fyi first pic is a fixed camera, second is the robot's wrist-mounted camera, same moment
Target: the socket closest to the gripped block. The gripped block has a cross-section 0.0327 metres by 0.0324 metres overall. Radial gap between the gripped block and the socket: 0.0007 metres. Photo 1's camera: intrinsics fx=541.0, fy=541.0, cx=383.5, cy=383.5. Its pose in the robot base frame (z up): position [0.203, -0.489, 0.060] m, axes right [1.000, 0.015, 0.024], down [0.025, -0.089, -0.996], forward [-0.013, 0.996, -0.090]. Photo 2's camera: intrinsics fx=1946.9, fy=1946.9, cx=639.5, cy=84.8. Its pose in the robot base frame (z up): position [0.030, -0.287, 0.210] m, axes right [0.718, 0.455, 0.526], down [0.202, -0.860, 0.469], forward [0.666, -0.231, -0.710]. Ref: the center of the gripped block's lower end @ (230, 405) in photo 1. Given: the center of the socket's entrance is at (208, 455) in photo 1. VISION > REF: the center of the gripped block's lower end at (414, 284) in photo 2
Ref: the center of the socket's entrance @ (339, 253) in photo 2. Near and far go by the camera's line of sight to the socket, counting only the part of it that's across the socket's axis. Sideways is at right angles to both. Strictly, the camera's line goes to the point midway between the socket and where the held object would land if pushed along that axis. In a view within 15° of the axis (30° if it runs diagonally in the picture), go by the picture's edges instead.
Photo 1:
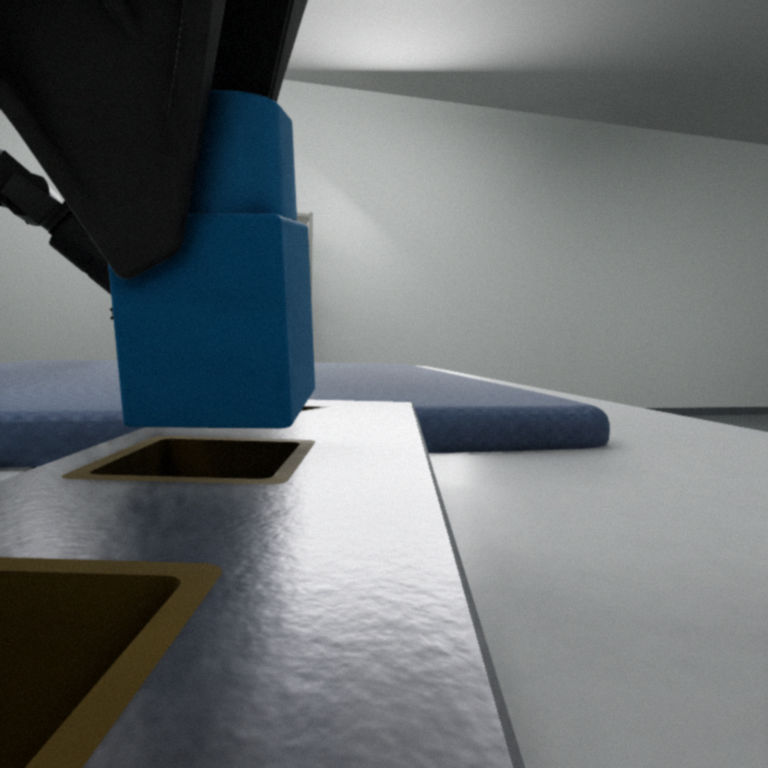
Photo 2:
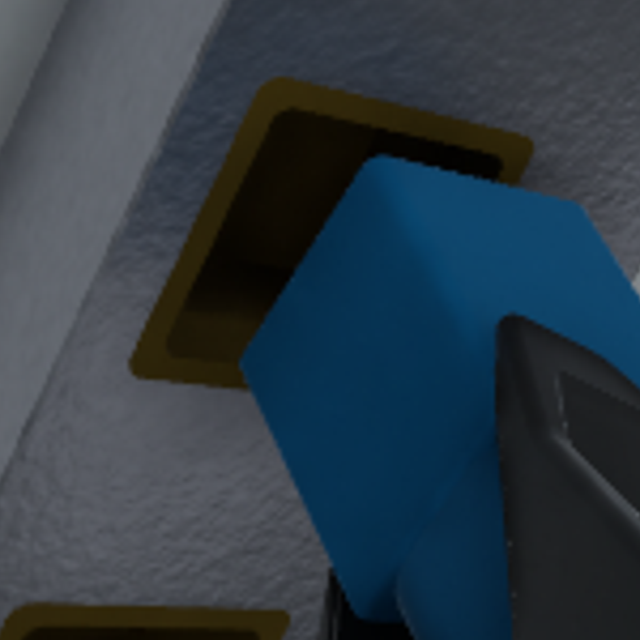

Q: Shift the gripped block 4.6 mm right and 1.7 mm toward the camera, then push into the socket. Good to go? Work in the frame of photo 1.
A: Not yet. That move goes the wrong way. Swing the gripped block's rear end 4° right and 8° away from the camera, pivoting on its leading end. Shift the gripped block 4.6 mm left and 1.7 mm toward the camera. Then slide it straight in.
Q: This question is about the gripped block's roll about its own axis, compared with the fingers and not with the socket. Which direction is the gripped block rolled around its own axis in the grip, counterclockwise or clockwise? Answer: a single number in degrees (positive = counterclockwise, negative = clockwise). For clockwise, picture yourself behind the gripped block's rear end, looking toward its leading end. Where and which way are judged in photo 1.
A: 0
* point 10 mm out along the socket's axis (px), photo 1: (208, 409)
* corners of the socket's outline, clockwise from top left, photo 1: (84, 474), (163, 438), (301, 442), (270, 479)
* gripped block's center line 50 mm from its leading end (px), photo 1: (214, 158)
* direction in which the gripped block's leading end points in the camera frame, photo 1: [0.00, 0.97, 0.23]
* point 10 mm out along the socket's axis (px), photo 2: (374, 298)
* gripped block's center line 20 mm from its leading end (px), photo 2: (479, 402)
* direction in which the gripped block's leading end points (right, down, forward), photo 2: [-0.44, -0.58, 0.68]
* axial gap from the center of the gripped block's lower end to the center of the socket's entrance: 10.6 mm
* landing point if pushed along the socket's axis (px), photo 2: (375, 237)
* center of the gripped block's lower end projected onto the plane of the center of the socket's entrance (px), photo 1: (231, 453)
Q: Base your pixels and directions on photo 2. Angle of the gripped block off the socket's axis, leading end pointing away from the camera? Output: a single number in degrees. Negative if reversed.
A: -4
